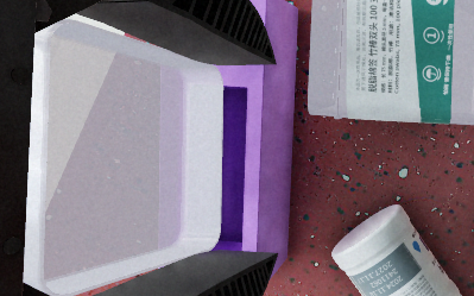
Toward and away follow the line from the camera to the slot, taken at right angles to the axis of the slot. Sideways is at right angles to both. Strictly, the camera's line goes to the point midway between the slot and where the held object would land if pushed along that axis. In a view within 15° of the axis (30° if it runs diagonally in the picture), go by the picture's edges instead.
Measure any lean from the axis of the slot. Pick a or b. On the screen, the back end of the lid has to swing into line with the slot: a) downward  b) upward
a

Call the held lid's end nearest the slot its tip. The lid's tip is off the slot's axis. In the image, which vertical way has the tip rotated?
Down

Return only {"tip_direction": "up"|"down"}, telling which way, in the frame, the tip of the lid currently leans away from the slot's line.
{"tip_direction": "down"}

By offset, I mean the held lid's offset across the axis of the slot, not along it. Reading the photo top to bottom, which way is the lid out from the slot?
Toward the top

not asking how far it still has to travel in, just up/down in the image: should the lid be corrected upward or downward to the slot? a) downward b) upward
a

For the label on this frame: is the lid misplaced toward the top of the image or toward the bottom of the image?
Top

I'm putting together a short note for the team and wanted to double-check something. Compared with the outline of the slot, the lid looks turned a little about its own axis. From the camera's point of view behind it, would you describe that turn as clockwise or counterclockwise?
Counterclockwise

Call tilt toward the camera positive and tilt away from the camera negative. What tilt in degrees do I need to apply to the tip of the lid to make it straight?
-5°

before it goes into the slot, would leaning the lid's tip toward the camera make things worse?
yes

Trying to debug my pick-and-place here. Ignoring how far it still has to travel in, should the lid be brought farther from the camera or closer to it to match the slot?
Farther
